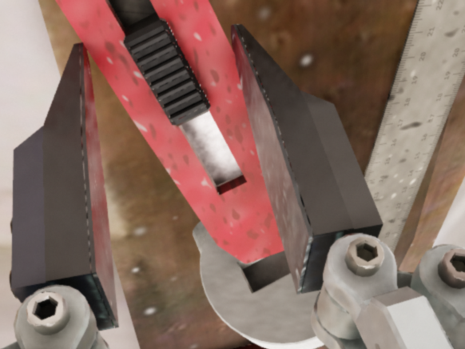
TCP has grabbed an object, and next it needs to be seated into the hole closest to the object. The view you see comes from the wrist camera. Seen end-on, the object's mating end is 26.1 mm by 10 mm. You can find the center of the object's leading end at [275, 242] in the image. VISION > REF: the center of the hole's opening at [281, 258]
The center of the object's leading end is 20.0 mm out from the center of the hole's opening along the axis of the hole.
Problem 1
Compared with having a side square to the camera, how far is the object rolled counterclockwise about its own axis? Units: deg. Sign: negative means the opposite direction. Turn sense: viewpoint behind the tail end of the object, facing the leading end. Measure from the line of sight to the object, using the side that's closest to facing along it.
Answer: -5
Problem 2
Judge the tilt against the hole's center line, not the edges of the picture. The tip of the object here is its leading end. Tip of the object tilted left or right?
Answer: Right
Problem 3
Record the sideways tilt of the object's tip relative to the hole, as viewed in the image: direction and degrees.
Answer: Right, 14°
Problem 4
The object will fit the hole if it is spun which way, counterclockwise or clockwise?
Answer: counterclockwise
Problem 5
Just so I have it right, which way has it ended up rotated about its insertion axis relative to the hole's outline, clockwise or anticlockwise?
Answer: Clockwise
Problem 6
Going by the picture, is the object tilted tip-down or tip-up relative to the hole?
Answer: tip-down
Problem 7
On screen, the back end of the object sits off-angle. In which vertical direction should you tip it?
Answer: Down
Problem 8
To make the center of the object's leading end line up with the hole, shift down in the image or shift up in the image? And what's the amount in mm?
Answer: 0.2 mm up
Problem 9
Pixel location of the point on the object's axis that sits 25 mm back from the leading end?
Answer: [242, 181]
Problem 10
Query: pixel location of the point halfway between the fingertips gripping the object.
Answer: [160, 42]
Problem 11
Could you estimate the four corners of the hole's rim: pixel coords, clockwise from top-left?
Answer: [236, 262], [310, 223], [327, 253], [251, 293]
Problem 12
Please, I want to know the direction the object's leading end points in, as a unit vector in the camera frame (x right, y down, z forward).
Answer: [0.38, 0.70, 0.60]
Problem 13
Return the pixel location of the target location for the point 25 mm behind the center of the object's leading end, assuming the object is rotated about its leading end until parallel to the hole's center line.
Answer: [263, 216]
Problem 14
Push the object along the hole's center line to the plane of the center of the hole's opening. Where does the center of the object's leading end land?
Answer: [283, 258]
